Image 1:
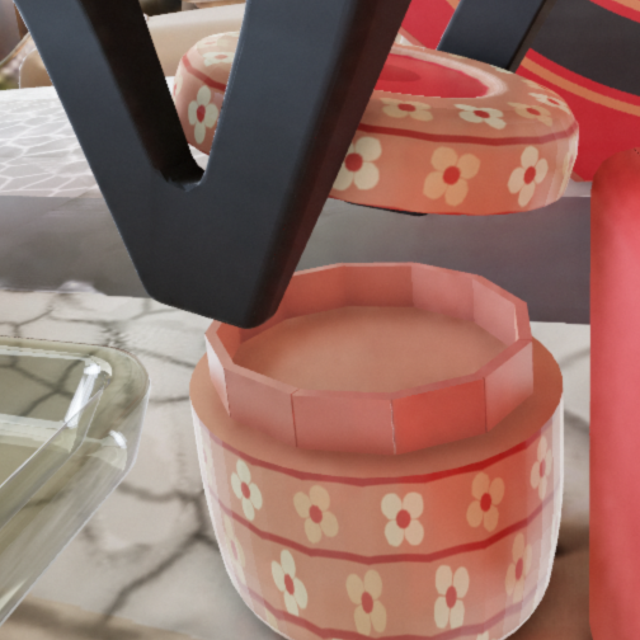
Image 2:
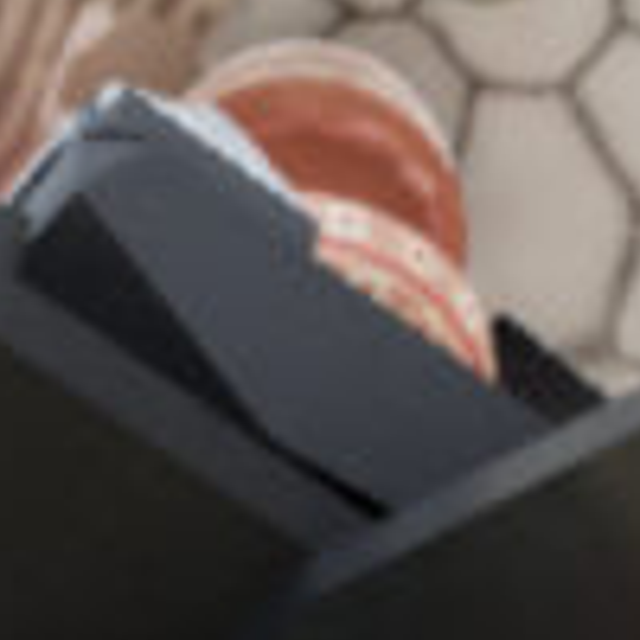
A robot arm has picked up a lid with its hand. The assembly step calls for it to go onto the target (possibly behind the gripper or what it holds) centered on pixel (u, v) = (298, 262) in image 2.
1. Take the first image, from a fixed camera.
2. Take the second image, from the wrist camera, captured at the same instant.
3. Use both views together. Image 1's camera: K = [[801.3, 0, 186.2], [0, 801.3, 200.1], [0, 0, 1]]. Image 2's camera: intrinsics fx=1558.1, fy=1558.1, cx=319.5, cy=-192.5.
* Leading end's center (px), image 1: (360, 138)
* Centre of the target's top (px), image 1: (361, 317)
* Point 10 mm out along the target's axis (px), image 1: (355, 242)
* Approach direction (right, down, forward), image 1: [0.13, 0.95, 0.27]
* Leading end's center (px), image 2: (298, 355)
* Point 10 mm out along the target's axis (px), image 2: (297, 295)
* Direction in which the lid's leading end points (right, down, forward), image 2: [0.11, -0.36, 0.93]
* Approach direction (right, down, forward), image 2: [0.01, -0.12, 0.99]
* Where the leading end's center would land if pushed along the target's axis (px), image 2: (301, 274)
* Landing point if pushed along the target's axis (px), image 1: (374, 314)
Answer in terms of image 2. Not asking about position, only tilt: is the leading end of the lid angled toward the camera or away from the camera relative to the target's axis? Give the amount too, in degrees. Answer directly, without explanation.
Toward, 15 degrees
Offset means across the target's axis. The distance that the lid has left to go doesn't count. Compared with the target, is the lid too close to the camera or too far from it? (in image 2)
Too far
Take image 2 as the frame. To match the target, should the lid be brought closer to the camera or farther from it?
Closer
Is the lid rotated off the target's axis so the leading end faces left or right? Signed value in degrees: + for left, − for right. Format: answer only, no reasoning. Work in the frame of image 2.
-6
